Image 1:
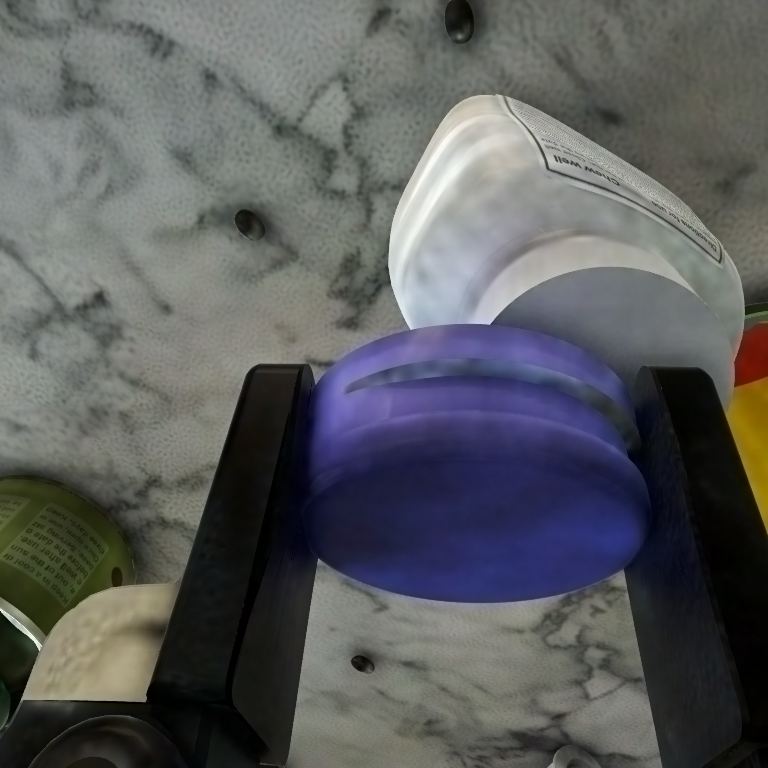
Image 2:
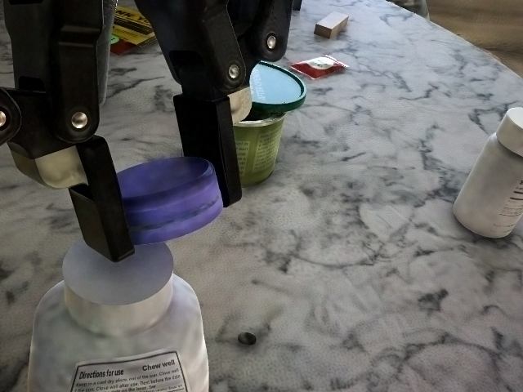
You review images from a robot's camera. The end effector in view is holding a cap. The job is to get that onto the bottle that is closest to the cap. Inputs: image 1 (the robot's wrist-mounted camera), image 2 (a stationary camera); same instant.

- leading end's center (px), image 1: (466, 430)
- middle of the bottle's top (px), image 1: (596, 393)
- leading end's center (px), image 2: (165, 217)
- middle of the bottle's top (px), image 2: (119, 262)
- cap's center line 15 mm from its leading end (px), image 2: (153, 175)
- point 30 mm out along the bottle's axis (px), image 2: (118, 192)
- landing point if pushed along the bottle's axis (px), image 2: (163, 241)
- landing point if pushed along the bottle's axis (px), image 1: (468, 387)
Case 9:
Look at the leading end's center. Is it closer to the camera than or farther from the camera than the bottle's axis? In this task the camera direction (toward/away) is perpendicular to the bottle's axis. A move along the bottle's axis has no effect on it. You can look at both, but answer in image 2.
farther
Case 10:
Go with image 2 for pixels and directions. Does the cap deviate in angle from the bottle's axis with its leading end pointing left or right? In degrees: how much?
right, 16°
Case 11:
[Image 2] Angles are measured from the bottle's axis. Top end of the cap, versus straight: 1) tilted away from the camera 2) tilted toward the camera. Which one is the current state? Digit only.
1
